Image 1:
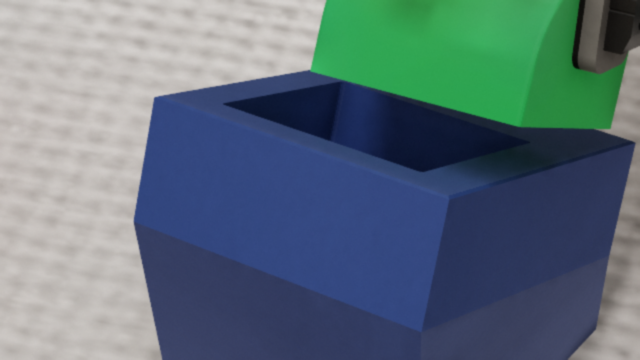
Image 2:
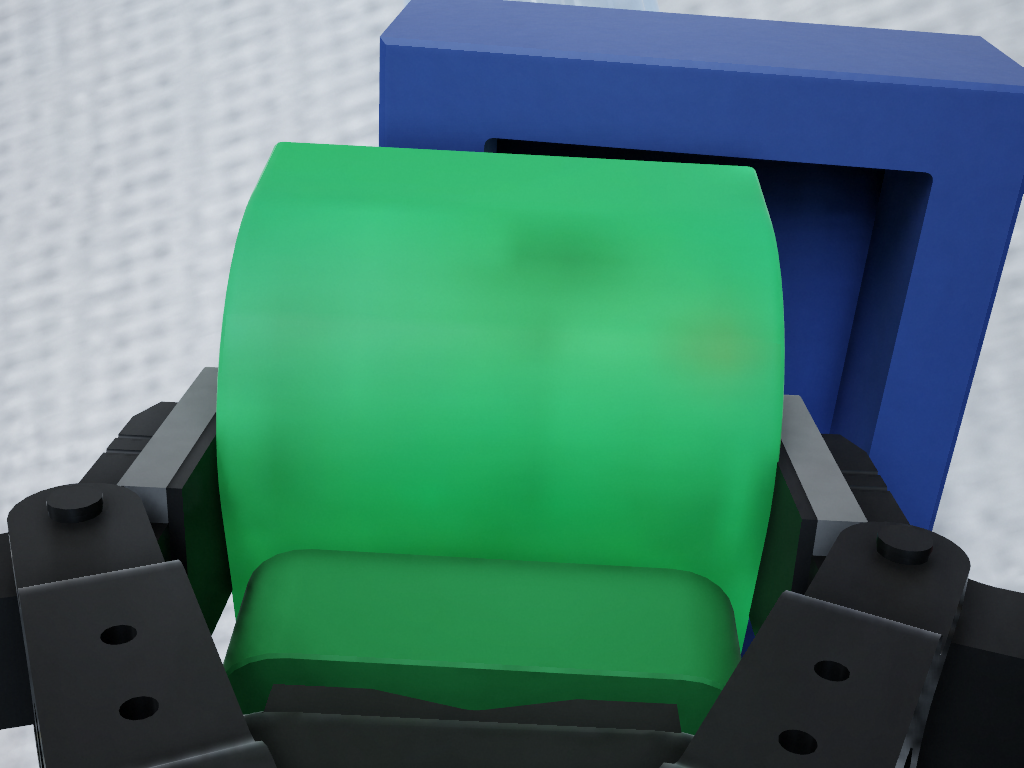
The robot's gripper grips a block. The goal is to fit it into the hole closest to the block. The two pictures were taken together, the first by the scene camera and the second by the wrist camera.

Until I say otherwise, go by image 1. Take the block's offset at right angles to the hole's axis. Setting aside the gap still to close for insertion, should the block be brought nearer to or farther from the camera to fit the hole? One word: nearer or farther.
farther
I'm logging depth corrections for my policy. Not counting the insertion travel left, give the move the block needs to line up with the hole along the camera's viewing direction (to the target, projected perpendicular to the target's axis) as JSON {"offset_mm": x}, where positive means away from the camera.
{"offset_mm": 16.1}
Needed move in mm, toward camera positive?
-16.1 mm
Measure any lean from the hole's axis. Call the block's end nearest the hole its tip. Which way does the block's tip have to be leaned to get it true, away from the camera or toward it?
Away
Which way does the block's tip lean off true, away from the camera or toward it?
Toward
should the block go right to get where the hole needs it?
no
